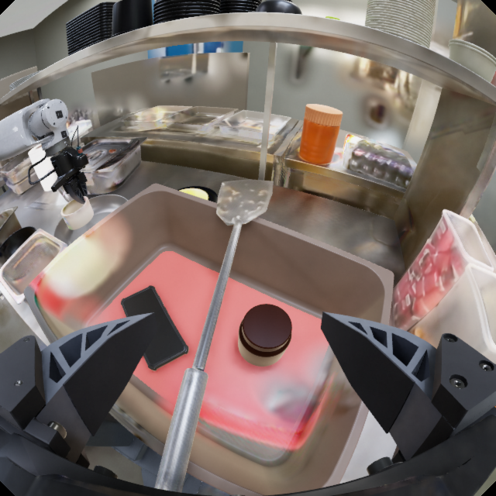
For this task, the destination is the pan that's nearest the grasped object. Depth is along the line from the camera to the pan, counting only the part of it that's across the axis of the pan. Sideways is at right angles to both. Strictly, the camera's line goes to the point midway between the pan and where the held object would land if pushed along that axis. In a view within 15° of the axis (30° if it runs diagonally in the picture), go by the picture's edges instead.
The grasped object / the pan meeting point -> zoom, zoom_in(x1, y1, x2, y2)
zoom_in(0, 140, 170, 310)
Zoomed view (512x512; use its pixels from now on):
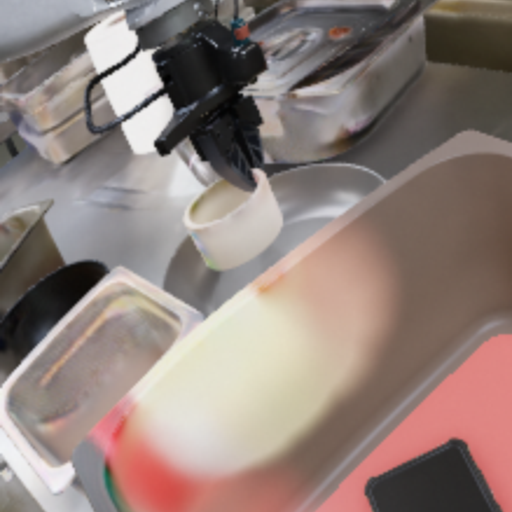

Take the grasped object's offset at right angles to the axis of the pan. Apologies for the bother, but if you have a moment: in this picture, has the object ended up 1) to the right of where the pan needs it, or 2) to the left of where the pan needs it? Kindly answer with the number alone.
2

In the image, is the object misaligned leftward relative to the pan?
Yes

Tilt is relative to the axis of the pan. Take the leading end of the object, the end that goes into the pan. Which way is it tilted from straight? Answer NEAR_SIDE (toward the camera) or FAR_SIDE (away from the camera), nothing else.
NEAR_SIDE

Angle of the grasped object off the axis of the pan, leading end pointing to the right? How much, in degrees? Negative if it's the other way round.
2

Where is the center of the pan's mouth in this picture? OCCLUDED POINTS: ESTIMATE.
[272, 238]

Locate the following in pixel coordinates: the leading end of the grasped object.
[243, 238]

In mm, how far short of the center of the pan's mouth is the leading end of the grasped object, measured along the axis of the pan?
Can't tell exactly from this far: about 0 to 48 mm. A closer look would help.

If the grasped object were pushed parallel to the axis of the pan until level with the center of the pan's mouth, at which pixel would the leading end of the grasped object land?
[245, 242]
